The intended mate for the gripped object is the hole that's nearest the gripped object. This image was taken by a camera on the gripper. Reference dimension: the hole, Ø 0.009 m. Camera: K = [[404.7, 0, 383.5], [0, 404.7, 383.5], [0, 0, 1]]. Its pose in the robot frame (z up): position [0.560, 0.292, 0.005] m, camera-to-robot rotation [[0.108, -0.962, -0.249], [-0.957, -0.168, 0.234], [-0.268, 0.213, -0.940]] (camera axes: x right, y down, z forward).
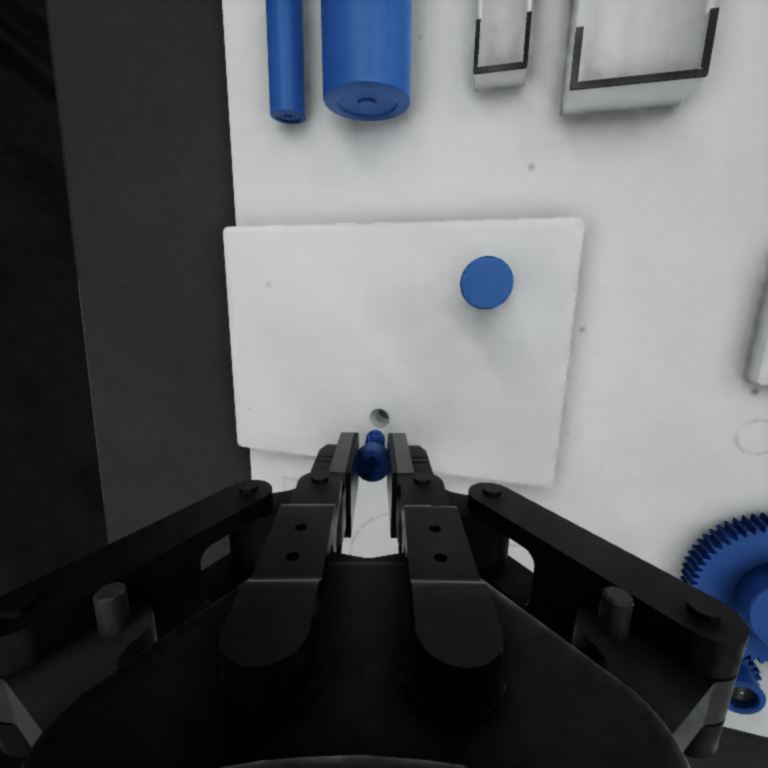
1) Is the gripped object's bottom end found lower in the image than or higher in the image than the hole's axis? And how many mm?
6.2 mm lower
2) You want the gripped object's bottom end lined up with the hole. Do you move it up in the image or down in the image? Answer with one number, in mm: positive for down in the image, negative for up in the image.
-6.2
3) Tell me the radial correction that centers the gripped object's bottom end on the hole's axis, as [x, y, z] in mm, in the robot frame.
[6.1, 1.7, 0.0]
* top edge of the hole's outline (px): [379, 408]
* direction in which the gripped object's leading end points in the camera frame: [0.02, -0.23, 0.97]
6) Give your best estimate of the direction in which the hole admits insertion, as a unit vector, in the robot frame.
[0.00, 0.00, -1.00]
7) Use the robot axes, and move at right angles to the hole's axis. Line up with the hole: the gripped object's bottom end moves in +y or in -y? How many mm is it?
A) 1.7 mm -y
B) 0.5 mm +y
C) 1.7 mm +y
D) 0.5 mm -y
C
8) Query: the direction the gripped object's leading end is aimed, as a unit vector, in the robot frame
[-0.02, 0.25, -0.97]
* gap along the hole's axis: 8.9 mm
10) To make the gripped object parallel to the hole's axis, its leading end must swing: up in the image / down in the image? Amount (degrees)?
0°
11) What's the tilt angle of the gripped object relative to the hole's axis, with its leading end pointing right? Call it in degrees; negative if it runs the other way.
-14
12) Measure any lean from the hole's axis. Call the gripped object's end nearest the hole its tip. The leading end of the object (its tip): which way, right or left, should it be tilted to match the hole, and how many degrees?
Right, 14°
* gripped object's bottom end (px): [375, 438]
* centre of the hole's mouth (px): [379, 418]
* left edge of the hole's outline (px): [369, 417]
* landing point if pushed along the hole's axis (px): [381, 431]
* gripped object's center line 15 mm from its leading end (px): [373, 452]
